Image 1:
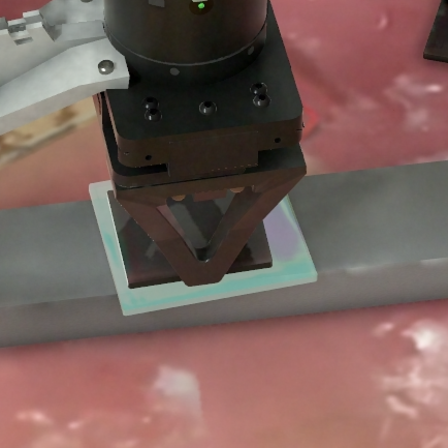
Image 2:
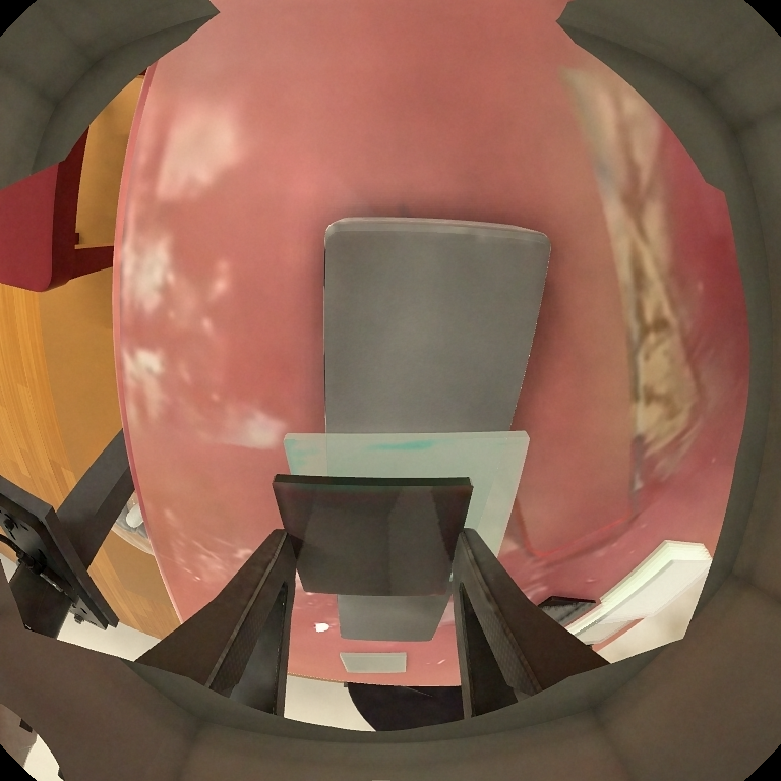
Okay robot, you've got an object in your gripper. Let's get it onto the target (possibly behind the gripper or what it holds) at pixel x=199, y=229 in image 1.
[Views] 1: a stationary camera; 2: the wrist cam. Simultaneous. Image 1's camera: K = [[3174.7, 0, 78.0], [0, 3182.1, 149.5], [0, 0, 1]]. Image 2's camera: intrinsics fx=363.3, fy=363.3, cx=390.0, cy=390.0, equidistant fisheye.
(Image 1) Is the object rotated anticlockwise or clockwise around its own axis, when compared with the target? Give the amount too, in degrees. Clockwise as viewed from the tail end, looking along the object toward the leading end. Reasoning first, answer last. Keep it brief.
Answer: Across its leading end, its midline runs from (117,242) to (263,221)
Matched to the target, that would run from (117,244) to (263,218)
So it's rolled about 2° clockwise
Answer: 2° clockwise

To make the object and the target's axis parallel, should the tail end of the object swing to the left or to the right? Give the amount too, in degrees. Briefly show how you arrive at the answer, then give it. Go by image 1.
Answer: Leading end at (190,231)
10 mm back along its center line: (190,212)
If it were straight, that would be at (190,212)
The difference has a component of 0.1 px to the left
At about 2.69 px/mm, that's 0.1 / 2.69 = 0.0 mm
Its tail end leans asin(0.0 / 10) = 0° that way
Answer: 0°

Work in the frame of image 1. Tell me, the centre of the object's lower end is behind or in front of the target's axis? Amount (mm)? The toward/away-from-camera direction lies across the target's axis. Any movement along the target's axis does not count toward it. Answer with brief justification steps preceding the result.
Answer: Image 1: leading end at (190,231), target at (199,229)
Image 2: leading end at (373,544), target at (408,527)
Let g be the gap along the axis, d the offset away from image 1's camera, and s the offset to the right in image 1
s ≈ -3.3 mm
In image 1 it looks -0.9 mm out along the axis: 0.7 g + 0.72 d = -0.9
In image 2 it looks -10.6 mm across the axis (right is positive): 0.96 d - 0.29 s = -10.6
Solving: g = 11.1 mm, d = -12.0 mm
Answer: 12.0 mm in front
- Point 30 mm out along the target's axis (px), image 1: (199,172)
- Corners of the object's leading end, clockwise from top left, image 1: (105,196), (249,175), (277,267), (128,289)
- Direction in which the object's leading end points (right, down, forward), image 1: [0.03, 0.72, 0.69]
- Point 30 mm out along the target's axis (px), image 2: (413,609)
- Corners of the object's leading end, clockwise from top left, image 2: (273,473), (472,475), (444,587), (304,587)
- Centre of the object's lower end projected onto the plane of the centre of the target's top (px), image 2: (374,516)
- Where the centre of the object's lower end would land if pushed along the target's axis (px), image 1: (190,252)

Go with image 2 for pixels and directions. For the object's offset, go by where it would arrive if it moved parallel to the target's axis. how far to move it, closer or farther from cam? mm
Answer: farther, 6.0 mm

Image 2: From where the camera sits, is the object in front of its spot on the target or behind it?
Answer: in front
